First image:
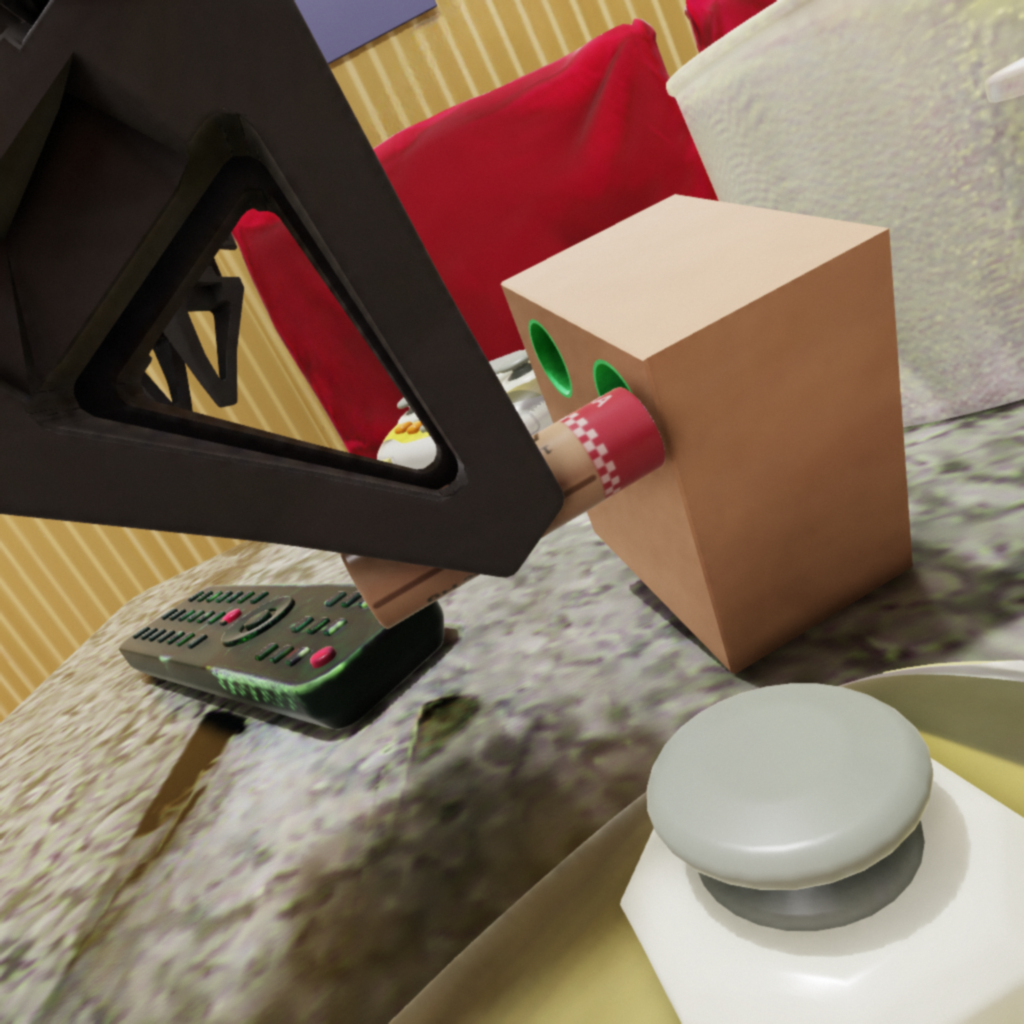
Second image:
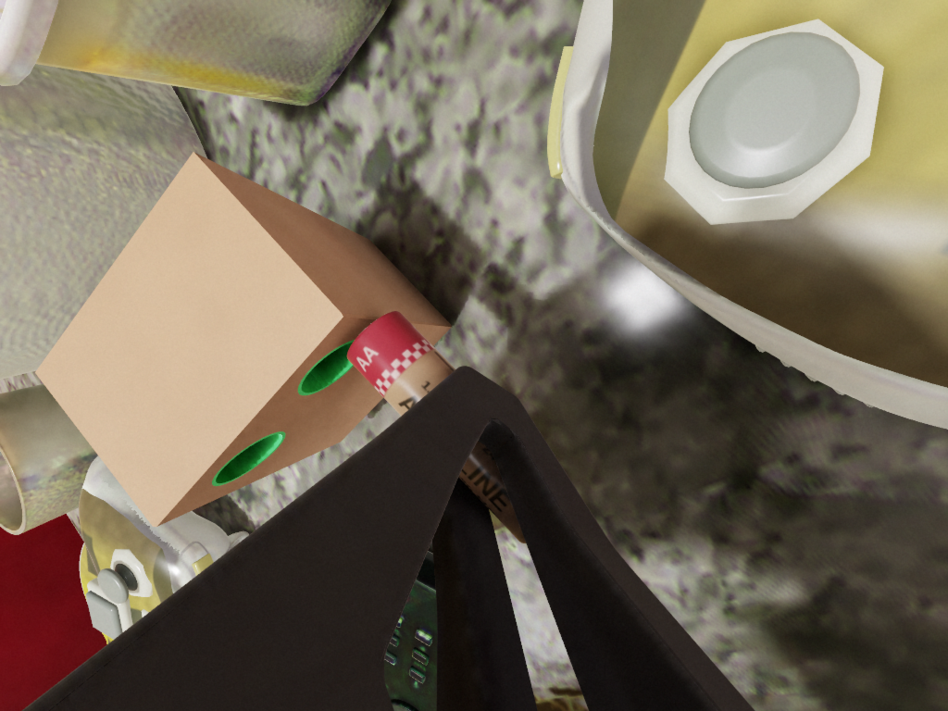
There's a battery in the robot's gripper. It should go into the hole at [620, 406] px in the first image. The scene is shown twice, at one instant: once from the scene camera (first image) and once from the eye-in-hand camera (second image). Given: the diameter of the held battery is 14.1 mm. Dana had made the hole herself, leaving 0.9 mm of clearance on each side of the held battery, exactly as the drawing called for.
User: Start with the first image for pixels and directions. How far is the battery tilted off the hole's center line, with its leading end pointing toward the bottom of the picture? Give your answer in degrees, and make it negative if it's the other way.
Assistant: -2
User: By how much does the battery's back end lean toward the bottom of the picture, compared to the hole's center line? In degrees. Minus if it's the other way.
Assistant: 2
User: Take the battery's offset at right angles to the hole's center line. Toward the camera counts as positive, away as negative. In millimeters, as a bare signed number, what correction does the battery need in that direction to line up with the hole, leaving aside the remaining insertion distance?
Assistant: -12
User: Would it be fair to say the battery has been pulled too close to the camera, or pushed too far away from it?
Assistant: pulled
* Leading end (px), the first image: [646, 422]
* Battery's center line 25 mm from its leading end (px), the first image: [508, 503]
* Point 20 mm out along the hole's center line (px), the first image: [518, 461]
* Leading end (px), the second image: [370, 331]
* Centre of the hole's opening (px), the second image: [333, 367]
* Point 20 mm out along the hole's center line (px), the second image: [395, 436]
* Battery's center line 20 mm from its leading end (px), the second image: [437, 401]
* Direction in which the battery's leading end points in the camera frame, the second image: [-0.70, -0.71, 0.10]
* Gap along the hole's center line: 1 mm
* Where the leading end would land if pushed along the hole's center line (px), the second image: [365, 326]
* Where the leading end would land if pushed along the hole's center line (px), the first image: [653, 418]
